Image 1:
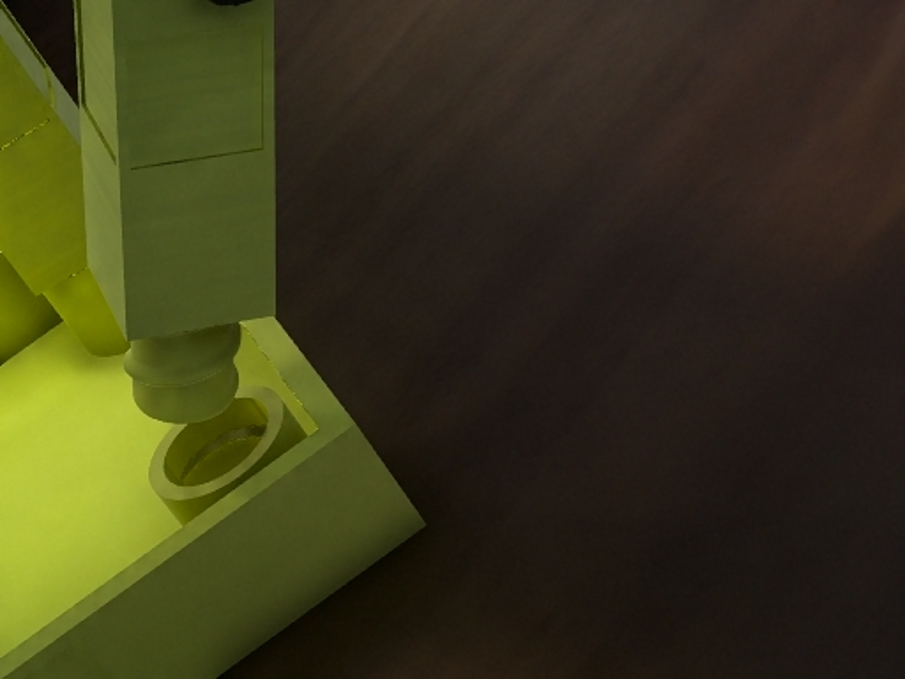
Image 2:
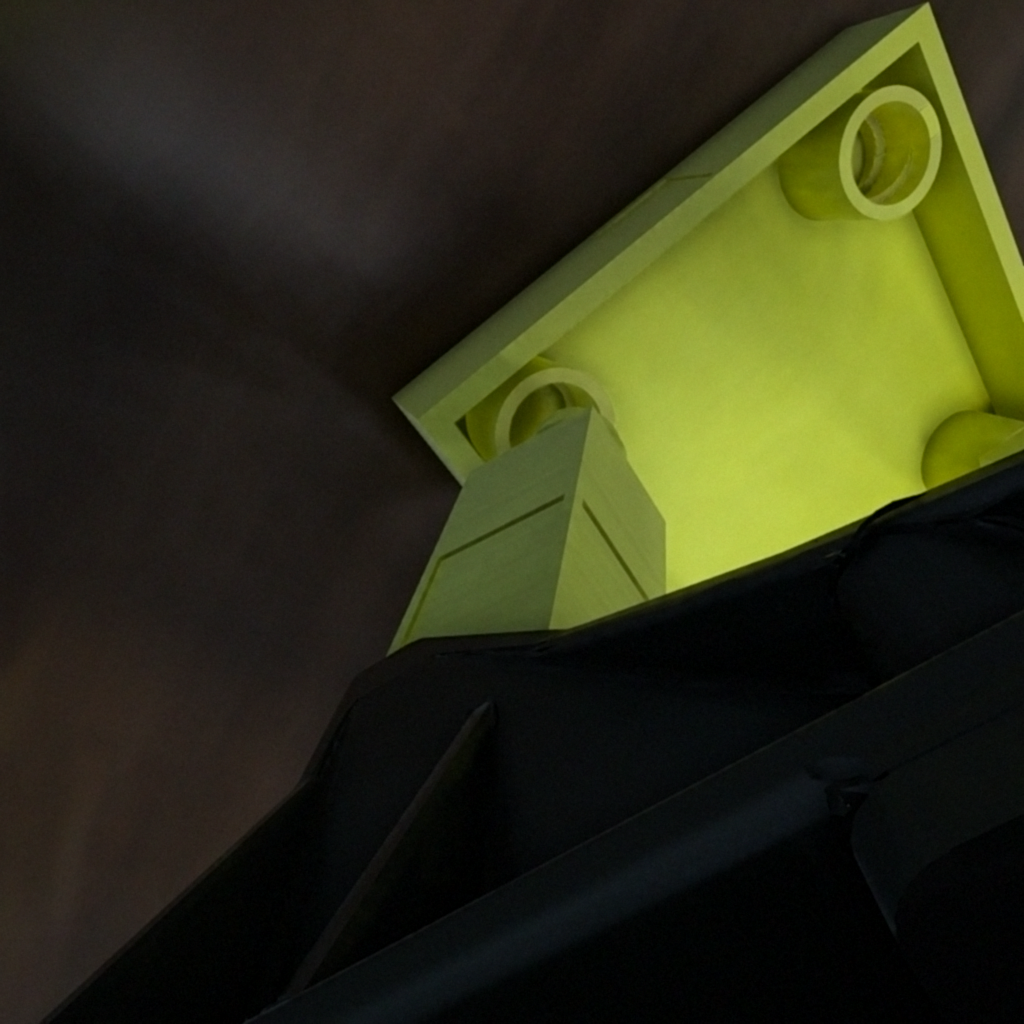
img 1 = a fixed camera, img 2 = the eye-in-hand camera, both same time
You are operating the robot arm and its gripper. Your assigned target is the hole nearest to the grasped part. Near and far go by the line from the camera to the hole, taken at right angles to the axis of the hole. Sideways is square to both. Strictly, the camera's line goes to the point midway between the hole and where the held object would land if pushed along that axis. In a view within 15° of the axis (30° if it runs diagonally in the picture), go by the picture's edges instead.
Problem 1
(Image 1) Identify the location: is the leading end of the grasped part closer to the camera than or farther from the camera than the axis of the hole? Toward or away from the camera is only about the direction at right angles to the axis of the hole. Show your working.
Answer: Image 1: leading end at [184, 396], hole at [215, 441]
Image 2: leading end at [577, 446], hole at [556, 432]
Let g be the gap along the axis, d the offset away from image 1's camera, and s the offset to the right in image 1
s ≈ 0.4 mm
In image 1 it looks 11.0 mm out along the axis: 0.85 g + 0.52 d = 11.0
In image 2 it looks 5.8 mm out along the axis: 0.43 g + 0.84 d - 0.33 s = 5.8
Solving: g = 12.6 mm, d = 0.6 mm
=> Farther
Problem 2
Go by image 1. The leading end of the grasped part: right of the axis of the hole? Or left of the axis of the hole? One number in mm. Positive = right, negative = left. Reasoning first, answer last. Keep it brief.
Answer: Leading end at [184, 396], hole at [215, 441]
Gap along the axis ≈ 12.5 mm
Pushed straight in, it lands at [216, 439]
Its miss has a component of 1.9 px right
Scale that way ≈ 4.91 px/mm
Offset = 1.9 / 4.91 = 0.4 mm
=> 0.4
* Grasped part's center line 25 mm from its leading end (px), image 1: [181, 291]
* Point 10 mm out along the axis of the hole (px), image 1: [190, 407]
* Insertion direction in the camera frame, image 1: [0.46, 0.70, 0.54]
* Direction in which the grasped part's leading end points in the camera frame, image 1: [-0.03, 0.84, 0.54]
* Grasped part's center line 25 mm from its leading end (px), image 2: [566, 495]
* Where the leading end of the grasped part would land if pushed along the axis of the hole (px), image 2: [557, 435]
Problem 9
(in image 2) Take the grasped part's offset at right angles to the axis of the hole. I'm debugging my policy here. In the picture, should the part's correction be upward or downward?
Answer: Upward
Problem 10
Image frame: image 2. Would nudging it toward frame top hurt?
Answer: No
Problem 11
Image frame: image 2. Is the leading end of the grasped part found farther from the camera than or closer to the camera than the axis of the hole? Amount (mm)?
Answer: 0.5 mm farther
